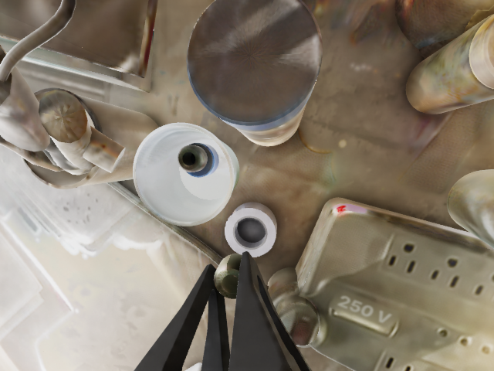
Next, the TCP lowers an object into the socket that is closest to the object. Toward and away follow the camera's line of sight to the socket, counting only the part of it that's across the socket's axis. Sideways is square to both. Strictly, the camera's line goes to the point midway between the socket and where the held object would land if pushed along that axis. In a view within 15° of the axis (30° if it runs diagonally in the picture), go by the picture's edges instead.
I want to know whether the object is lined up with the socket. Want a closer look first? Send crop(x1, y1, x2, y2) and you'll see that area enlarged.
crop(180, 190, 290, 300)
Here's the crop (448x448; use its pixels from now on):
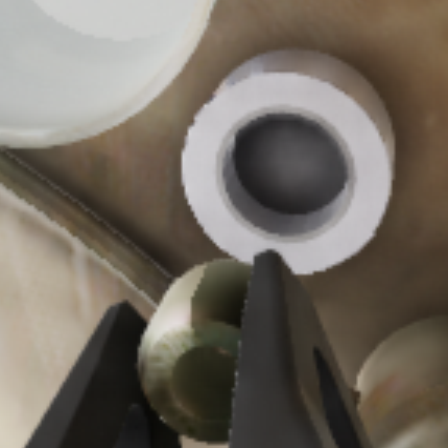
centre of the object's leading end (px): (232, 321)
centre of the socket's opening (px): (284, 174)
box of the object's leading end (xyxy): [165, 256, 300, 385]
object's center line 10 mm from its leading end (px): (219, 356)
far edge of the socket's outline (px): (262, 230)
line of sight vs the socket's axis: 22.1°
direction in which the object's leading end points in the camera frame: [0.14, -0.15, 0.98]
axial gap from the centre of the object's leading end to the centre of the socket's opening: 29.0 mm
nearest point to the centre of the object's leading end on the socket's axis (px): (259, 238)
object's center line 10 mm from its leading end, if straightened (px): (219, 355)
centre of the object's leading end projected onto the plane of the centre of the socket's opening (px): (261, 245)

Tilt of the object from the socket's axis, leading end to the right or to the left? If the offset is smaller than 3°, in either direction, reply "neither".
neither

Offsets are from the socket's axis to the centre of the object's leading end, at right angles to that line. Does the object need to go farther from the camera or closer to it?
Closer to the camera, by 15.7 mm.
